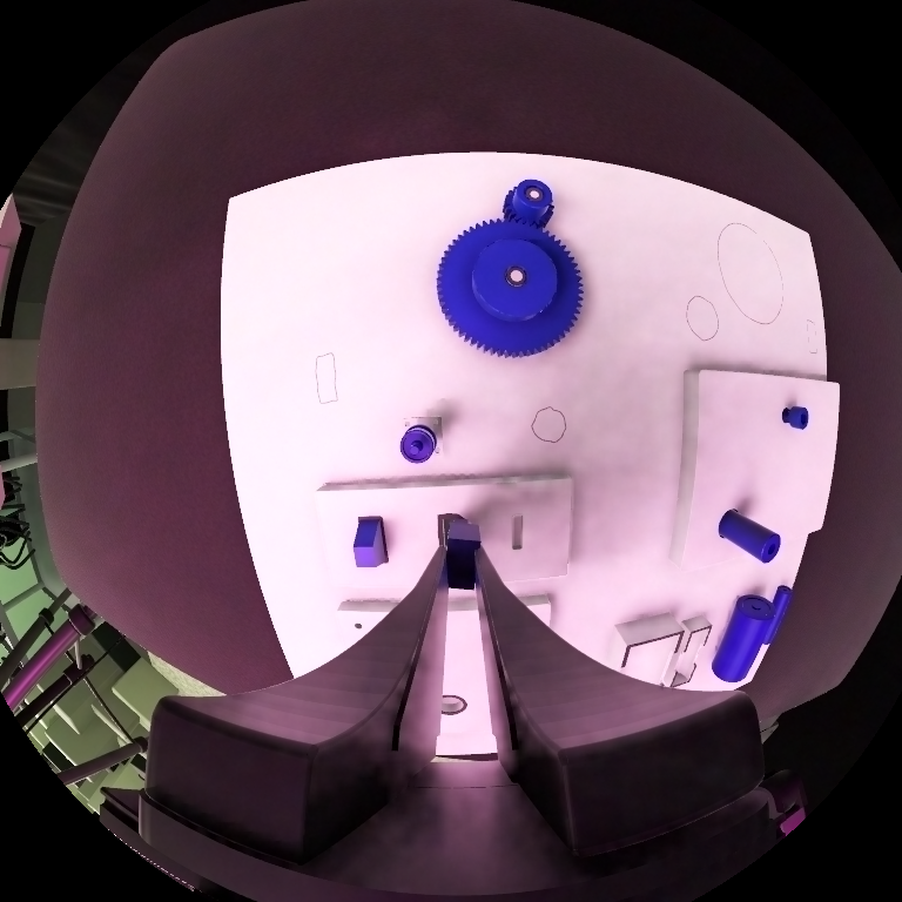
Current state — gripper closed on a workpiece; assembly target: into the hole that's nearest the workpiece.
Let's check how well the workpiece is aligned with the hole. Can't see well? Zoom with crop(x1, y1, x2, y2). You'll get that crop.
crop(390, 480, 510, 600)
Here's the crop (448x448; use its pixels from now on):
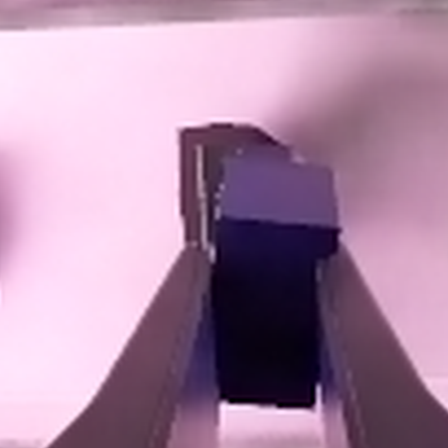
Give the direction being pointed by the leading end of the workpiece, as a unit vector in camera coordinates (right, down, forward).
[0.03, -0.17, 0.98]
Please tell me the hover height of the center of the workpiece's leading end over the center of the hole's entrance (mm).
4 mm
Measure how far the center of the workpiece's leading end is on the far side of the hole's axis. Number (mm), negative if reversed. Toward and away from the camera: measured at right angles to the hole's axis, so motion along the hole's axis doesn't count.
-2
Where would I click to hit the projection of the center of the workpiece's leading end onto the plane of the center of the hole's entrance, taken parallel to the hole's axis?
(267, 198)
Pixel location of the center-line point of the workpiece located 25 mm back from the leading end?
(267, 310)
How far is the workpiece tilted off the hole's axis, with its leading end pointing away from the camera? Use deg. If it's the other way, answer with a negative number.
+1
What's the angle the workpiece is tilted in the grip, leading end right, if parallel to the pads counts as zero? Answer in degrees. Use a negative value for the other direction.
0
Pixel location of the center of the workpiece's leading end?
(268, 210)
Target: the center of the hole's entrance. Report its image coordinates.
(241, 214)
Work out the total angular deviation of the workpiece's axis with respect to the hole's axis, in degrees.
1 degree
